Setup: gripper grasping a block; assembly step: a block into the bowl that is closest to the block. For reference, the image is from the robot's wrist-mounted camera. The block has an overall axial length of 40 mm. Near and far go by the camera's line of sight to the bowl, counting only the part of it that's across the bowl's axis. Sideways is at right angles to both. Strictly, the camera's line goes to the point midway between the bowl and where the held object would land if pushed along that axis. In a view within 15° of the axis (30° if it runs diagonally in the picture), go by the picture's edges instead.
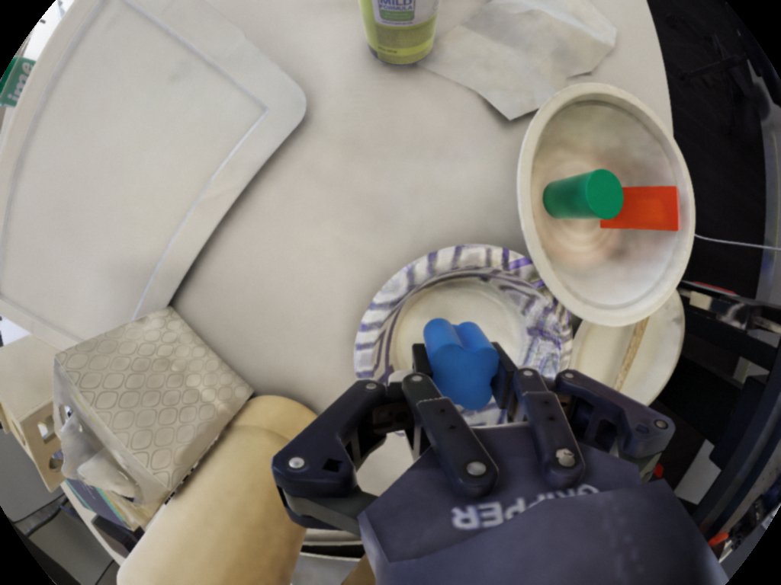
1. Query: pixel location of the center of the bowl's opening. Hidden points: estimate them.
(472, 366)
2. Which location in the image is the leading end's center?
(450, 347)
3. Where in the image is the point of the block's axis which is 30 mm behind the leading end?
(459, 370)
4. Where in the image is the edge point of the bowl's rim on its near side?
(433, 276)
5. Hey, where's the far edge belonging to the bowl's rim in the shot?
(499, 434)
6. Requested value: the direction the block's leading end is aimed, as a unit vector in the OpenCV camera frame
[0.02, -0.22, 0.98]
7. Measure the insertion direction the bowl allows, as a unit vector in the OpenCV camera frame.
[0.04, -0.21, 0.98]
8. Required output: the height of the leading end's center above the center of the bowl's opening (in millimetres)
1.9 mm
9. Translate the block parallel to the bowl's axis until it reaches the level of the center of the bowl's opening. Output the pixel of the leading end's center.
(449, 346)
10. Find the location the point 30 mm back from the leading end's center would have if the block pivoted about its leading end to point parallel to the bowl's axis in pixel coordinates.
(458, 369)
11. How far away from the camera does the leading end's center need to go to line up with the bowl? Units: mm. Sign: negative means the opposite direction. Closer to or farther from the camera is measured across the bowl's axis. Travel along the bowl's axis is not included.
19.6
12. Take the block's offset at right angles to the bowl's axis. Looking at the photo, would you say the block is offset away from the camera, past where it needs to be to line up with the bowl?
No
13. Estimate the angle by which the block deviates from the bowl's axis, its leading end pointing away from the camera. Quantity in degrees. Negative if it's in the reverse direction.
-1
